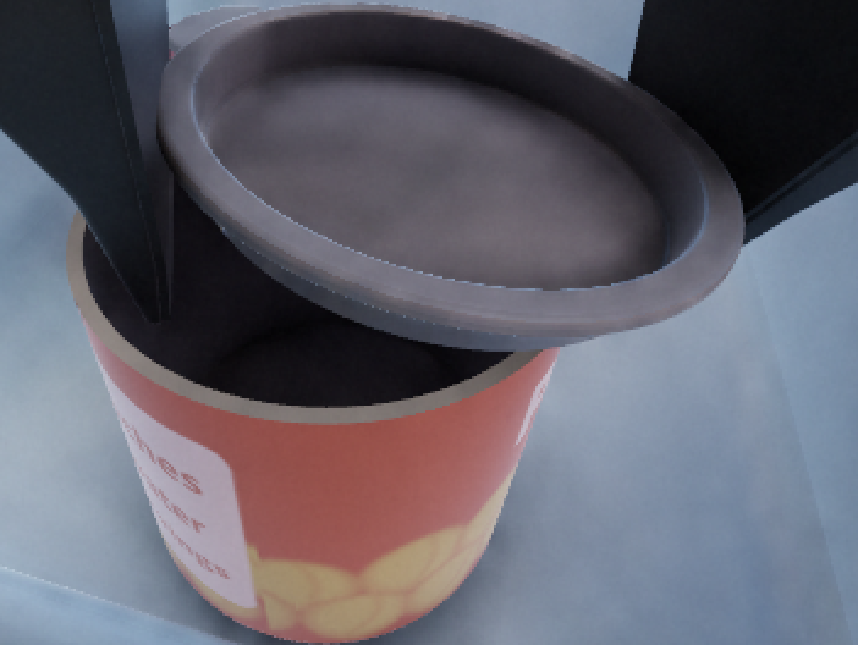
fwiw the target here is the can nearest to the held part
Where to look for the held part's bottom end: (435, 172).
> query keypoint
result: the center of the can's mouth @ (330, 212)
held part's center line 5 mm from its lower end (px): (445, 138)
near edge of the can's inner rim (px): (298, 413)
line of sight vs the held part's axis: 59 degrees
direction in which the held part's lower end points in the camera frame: [-0.17, 0.77, 0.61]
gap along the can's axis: 4.4 mm
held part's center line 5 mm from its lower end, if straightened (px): (439, 138)
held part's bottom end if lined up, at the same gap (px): (330, 183)
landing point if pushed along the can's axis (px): (431, 201)

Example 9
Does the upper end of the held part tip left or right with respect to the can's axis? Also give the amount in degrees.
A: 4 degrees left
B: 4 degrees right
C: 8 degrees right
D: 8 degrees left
C

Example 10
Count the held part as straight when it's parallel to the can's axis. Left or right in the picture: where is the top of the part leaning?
Right

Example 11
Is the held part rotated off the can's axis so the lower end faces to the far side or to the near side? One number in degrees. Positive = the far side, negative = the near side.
-2

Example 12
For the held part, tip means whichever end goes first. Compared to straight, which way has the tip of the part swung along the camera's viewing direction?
Toward the camera

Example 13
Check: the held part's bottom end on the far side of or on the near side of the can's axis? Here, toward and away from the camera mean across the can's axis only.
far side

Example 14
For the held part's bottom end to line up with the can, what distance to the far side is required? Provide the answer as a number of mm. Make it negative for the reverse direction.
-3.5
